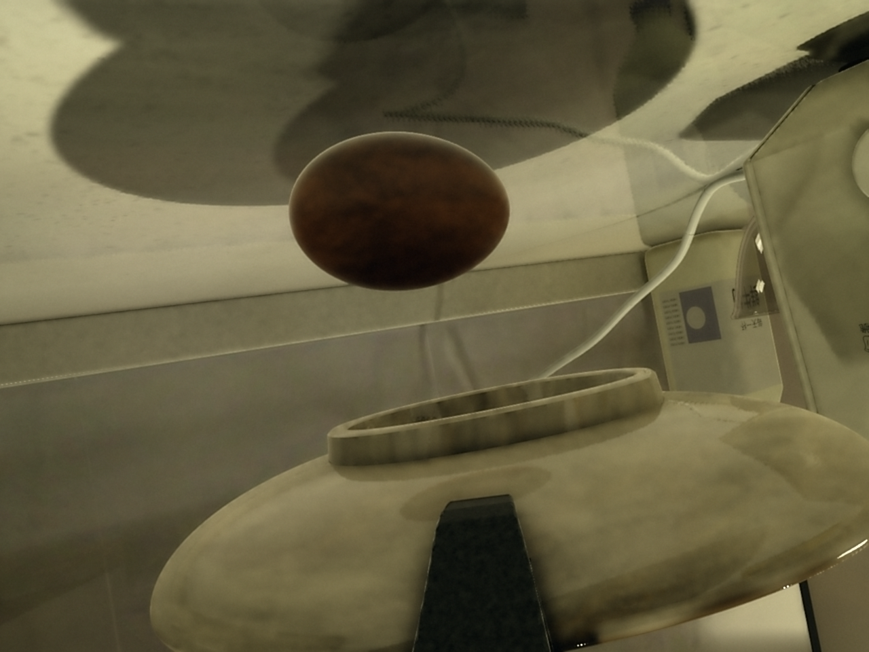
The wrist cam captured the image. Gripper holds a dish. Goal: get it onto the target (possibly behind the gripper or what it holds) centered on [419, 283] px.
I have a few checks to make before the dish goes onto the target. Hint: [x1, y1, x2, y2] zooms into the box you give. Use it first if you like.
[230, 0, 770, 540]
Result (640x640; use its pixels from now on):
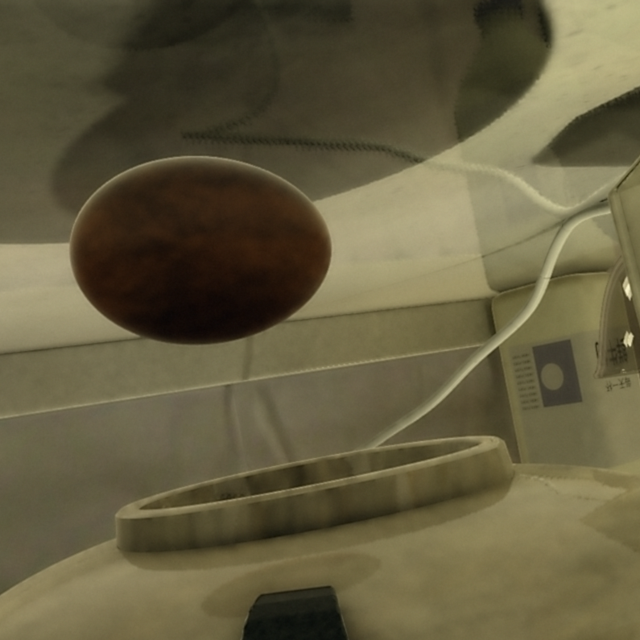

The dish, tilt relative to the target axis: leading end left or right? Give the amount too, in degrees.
Left, 1°

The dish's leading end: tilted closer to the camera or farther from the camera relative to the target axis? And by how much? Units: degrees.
0°

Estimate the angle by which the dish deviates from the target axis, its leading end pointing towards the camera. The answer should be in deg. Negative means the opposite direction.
0

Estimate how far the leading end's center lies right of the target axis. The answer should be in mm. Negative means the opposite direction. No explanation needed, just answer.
13.3

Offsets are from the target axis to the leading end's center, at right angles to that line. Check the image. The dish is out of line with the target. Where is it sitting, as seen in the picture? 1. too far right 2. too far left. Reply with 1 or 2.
1

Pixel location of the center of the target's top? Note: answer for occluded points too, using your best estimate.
(224, 335)

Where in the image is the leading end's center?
(308, 469)

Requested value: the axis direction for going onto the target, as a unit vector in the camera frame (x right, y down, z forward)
[-0.18, -0.98, 0.04]

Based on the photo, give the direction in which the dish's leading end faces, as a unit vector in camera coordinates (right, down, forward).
[-0.19, -0.98, 0.04]

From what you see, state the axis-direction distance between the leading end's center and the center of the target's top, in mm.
33.2 mm

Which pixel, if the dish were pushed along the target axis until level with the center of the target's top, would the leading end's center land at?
(282, 325)
